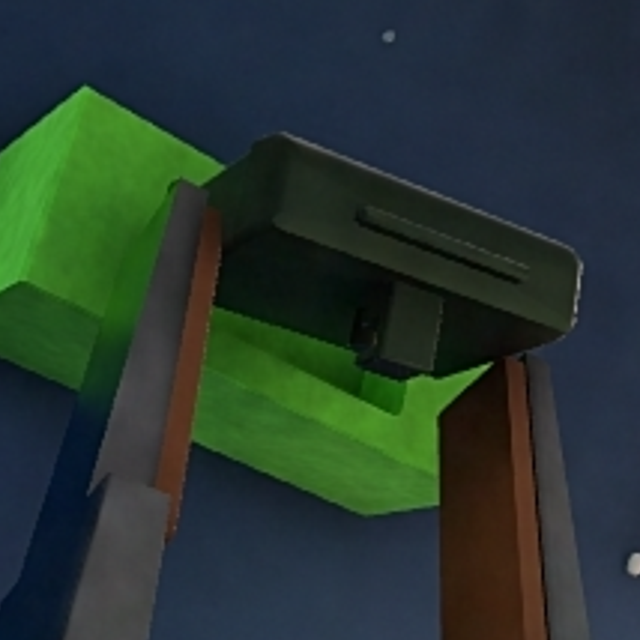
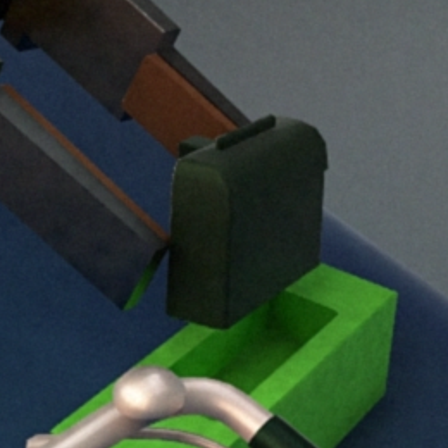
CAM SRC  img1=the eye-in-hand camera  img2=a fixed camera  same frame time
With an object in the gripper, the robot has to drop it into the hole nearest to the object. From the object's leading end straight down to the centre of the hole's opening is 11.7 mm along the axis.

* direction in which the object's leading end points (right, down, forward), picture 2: [-0.12, 0.91, 0.40]
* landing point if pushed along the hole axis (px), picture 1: (268, 310)
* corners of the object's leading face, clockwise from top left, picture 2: (162, 316), (266, 251), (321, 266), (224, 334)
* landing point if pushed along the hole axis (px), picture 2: (244, 336)
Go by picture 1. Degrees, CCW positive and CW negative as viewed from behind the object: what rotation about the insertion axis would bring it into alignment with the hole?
-5°
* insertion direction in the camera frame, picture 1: [-0.60, 0.19, 0.77]
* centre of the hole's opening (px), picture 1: (291, 303)
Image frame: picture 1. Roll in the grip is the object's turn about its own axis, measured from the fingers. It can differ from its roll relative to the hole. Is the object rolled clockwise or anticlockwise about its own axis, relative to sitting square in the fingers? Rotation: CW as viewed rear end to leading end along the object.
anticlockwise
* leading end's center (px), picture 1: (317, 291)
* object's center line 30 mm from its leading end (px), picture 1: (435, 231)
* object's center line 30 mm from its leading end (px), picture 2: (257, 148)
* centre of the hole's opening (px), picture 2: (246, 348)
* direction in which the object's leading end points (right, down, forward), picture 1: [-0.45, 0.17, 0.87]
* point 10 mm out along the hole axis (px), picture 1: (333, 287)
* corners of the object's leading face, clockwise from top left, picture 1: (182, 193), (456, 292), (442, 382), (160, 290)
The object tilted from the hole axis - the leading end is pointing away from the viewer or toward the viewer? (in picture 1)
away
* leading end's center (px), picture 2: (247, 289)
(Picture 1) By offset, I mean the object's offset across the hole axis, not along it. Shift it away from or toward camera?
Away
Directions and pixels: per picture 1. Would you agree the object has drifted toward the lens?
Yes
